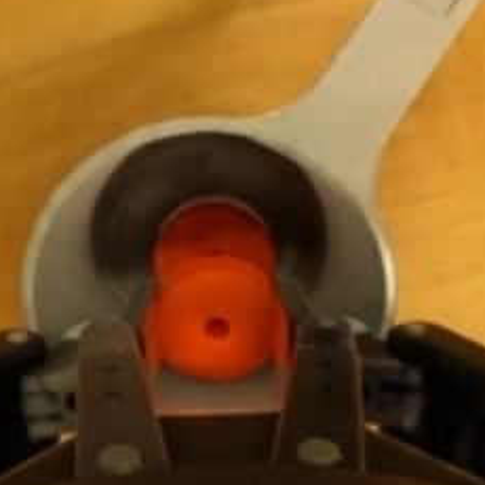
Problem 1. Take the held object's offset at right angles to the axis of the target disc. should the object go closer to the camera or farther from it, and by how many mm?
closer to the camera, 12.2 mm

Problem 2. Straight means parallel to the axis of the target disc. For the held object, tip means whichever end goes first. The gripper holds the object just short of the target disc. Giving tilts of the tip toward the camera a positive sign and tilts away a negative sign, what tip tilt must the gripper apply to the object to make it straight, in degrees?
-7°

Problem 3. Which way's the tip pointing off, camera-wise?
Toward the camera.

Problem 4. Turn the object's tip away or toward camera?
away
